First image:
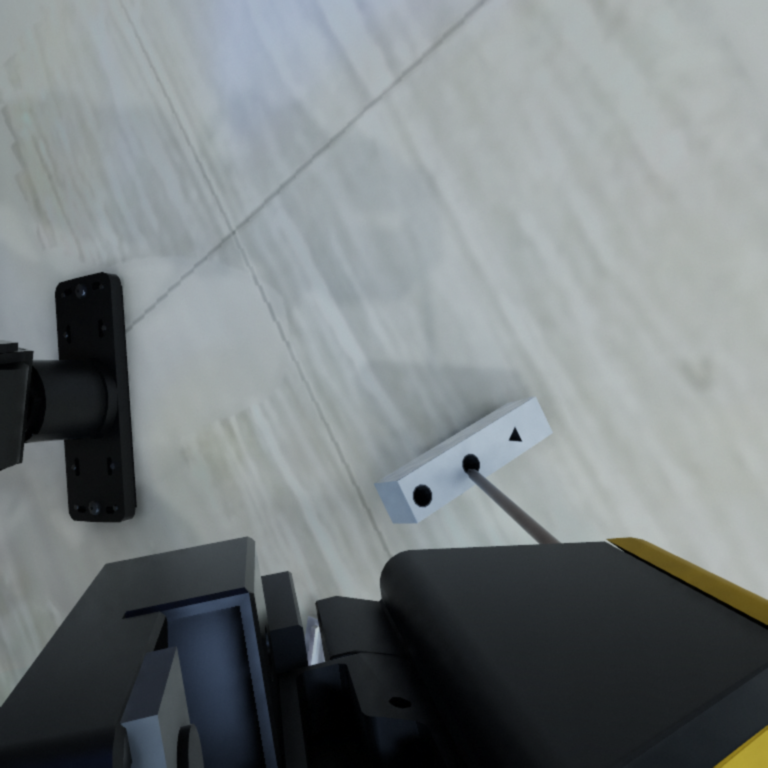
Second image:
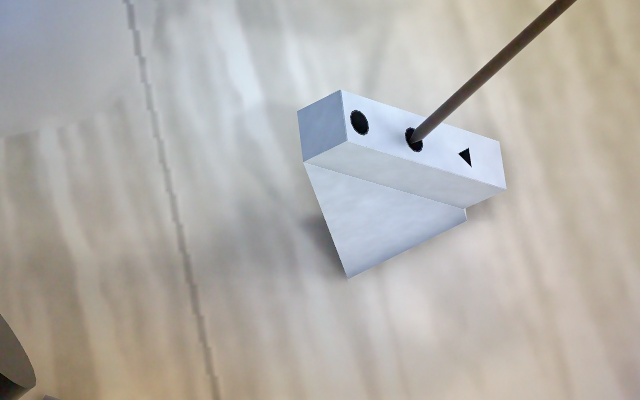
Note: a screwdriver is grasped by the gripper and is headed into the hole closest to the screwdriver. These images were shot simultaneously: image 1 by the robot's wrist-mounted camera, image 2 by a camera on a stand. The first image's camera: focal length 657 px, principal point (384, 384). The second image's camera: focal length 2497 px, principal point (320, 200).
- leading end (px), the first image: (469, 470)
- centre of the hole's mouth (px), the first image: (471, 464)
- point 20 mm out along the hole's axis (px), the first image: (496, 461)
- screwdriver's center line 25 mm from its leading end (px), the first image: (481, 482)
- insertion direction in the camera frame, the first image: [-0.46, 0.19, 0.87]
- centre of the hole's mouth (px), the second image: (414, 139)
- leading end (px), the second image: (410, 142)
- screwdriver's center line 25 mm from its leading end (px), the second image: (434, 119)
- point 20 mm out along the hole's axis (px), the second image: (452, 121)
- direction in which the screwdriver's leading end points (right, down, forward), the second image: [-0.34, 0.32, 0.88]
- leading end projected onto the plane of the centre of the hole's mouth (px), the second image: (409, 142)
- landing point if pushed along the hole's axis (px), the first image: (468, 470)
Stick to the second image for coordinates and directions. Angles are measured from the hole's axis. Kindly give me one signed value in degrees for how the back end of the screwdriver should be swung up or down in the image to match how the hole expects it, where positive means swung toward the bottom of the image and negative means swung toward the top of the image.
+8°
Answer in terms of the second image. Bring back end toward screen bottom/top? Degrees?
Toward screen bottom, 8°
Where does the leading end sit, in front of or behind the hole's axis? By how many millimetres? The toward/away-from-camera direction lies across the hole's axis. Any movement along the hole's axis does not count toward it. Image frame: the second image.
3 mm in front
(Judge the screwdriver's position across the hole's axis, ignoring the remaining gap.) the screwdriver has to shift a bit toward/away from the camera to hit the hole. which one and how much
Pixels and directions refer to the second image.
away, 3 mm
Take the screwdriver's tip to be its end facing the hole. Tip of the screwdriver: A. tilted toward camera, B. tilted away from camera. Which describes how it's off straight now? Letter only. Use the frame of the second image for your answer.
B
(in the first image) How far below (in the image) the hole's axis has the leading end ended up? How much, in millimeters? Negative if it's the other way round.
3
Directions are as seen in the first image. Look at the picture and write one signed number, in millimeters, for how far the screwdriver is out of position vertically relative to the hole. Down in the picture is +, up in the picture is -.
+3 mm
